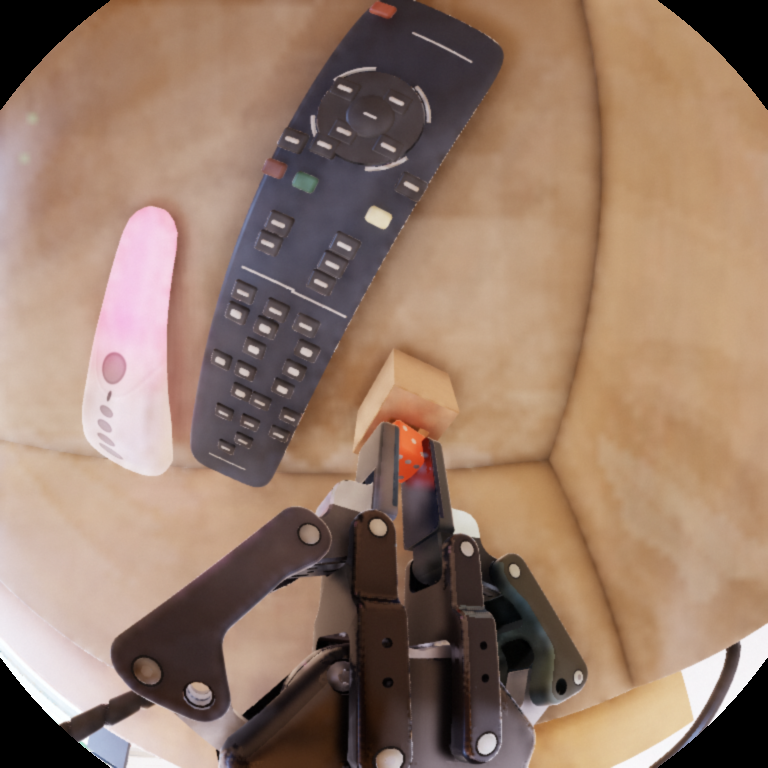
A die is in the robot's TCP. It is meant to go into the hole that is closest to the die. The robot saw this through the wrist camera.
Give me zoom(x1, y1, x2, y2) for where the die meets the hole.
zoom(340, 380, 450, 490)
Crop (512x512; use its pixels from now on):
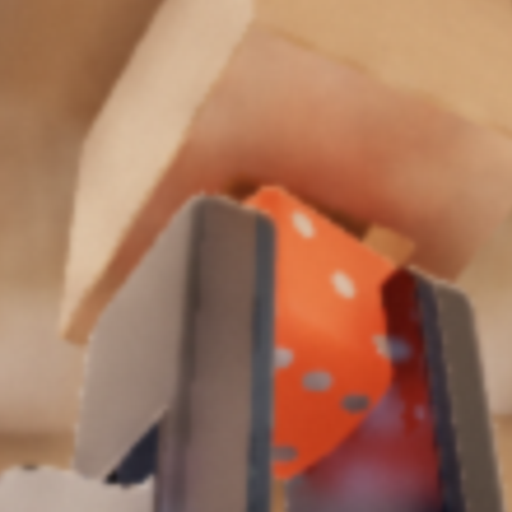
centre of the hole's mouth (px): (279,277)
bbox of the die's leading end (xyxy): [147, 173, 402, 353]
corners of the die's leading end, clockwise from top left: (147,275), (268,173), (402,261), (280,353)
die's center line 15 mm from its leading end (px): (280,404)
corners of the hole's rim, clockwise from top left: (234,167), (420,242), (318,373), (142,309)
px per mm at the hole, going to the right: 11.6
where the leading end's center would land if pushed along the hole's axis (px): (274,259)
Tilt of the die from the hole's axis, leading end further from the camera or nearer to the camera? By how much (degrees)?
nearer, 3.5°
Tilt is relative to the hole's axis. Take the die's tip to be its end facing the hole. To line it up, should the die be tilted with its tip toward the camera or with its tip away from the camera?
Tilt it 3.5° with its tip away from the camera.
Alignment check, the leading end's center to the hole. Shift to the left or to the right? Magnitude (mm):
right, 0.3 mm
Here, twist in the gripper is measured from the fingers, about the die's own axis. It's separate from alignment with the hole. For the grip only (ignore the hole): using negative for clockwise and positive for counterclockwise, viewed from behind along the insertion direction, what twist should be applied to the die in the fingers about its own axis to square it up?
13.0°
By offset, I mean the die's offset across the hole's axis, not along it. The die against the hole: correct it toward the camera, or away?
away
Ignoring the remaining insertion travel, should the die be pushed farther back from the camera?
Yes.
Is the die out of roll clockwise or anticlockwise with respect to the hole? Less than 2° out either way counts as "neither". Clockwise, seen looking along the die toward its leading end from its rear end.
clockwise
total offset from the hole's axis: 2.0 mm
